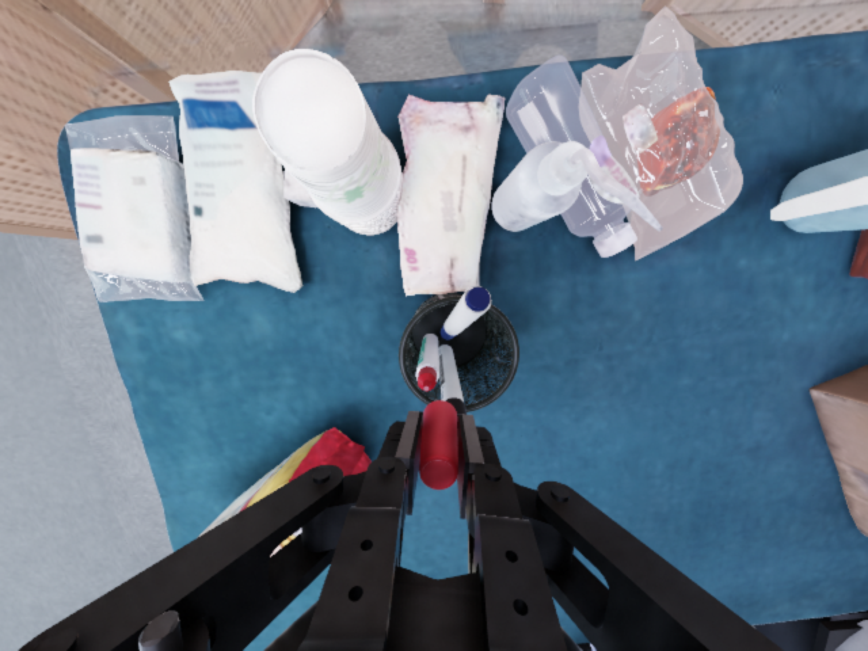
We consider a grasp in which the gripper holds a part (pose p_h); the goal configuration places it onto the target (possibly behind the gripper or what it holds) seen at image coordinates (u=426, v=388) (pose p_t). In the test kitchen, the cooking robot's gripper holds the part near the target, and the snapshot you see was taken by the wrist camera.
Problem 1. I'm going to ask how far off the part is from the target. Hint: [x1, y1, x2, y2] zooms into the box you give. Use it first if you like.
[390, 330, 530, 470]
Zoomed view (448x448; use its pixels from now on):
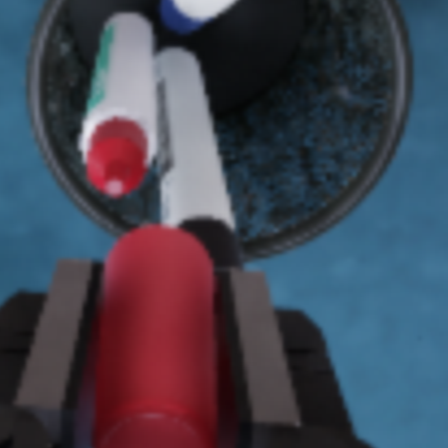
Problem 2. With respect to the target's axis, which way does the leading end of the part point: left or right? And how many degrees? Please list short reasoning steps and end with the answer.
Leading end at [158, 274]
30 mm back along its center line: [155, 387]
If it were straight, that would be at [170, 389]
The difference has a component of 14.5 px left
At about 7.79 px/mm, that's 14.5 / 7.79 = 1.9 mm
Its rear end leans asin(1.9 / 30) = 4° that way, so its leading end points right
Answer: right, 4 deg
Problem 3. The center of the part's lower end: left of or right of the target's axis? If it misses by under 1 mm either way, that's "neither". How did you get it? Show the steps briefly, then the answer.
Leading end at [158, 274], target at [114, 187]
Gap along the axis ≈ 28.9 mm
Pushed straight on, it lands at [151, 200]
Its miss has a component of 35.8 px right
Scale that way ≈ 5.22 px/mm
Offset = 35.8 / 5.22 = 6.9 mm
Answer: right
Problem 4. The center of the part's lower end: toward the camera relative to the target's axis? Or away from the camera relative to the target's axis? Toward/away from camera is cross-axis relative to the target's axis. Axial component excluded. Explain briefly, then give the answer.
Leading end at [158, 274], target at [114, 187]
Gap along the axis ≈ 28.9 mm
Pushed straight on, it lands at [151, 200]
Its miss has a component of 15.5 px away from the camera
Scale that way ≈ 4.86 px/mm
Offset = 15.5 / 4.86 = 3.2 mm
Answer: away
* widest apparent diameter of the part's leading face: 110 px
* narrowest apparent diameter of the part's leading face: 100 px
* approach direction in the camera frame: [-0.03, -0.18, 0.98]
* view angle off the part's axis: 28 deg
